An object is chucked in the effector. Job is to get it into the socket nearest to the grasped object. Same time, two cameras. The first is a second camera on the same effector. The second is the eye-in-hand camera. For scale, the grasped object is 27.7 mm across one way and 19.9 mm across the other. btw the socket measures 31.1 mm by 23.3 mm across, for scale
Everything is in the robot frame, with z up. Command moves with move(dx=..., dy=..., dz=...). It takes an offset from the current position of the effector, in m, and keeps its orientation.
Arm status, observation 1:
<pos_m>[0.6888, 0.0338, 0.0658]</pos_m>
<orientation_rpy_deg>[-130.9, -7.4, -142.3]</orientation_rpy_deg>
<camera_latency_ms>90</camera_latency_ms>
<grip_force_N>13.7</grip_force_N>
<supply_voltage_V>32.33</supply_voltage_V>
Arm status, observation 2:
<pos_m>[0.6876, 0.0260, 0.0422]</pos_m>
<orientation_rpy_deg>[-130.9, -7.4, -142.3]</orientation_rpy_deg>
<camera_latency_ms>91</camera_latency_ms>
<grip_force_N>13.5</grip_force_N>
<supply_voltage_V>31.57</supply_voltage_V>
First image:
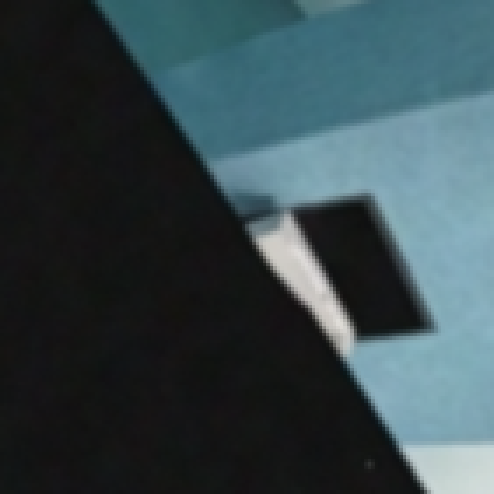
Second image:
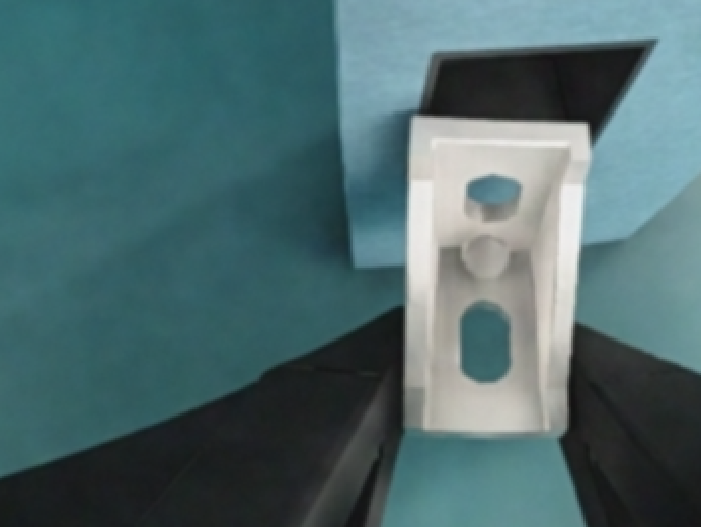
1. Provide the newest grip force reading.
13.5 N
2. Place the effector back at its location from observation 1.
move(dx=0.0012, dy=0.0078, dz=0.0236)
